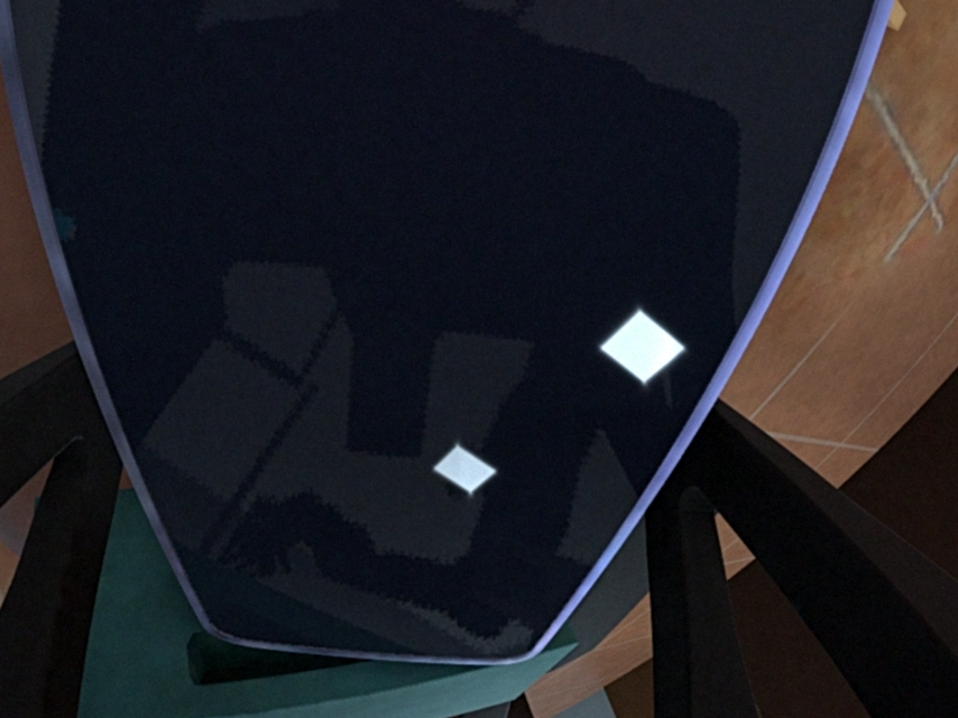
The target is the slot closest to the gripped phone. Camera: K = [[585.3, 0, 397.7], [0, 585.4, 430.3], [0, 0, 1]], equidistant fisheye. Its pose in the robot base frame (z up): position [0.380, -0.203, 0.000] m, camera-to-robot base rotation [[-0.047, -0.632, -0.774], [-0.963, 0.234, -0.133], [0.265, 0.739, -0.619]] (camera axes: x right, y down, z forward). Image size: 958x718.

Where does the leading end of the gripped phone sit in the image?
(371, 637)

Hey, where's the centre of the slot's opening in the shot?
(350, 638)

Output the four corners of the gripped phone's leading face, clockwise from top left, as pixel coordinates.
(236, 602), (509, 623), (511, 666), (228, 645)

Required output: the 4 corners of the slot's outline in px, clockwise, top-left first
(184, 633), (488, 587), (505, 632), (190, 686)

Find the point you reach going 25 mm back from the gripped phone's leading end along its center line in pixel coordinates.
(376, 592)

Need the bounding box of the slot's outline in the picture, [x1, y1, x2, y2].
[184, 587, 505, 686]

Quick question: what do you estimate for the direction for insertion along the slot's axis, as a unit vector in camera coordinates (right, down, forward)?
[-0.18, 0.67, 0.72]

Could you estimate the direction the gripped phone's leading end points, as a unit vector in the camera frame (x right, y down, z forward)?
[-0.08, 0.66, 0.74]

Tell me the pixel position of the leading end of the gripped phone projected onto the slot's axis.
(351, 633)

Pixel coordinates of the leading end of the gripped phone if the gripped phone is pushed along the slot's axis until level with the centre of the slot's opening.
(369, 642)

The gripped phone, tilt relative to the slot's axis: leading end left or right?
Right

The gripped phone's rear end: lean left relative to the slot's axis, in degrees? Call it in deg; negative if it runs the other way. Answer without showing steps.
5.4

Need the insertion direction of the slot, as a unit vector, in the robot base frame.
[-0.97, 0.23, 0.00]

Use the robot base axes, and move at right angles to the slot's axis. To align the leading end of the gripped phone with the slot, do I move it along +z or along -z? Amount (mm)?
2.0 mm -z

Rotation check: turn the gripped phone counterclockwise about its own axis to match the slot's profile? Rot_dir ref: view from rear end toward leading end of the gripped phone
Yes

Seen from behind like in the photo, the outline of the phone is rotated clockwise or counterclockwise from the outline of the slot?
clockwise

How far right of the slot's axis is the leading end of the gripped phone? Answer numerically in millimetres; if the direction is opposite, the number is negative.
4.8

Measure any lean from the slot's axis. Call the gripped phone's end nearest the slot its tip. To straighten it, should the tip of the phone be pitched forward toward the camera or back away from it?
The tip should be pitched forward toward the camera.

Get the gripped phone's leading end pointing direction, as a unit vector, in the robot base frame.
[-0.99, 0.13, 0.01]

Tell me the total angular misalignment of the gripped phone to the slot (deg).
5.9
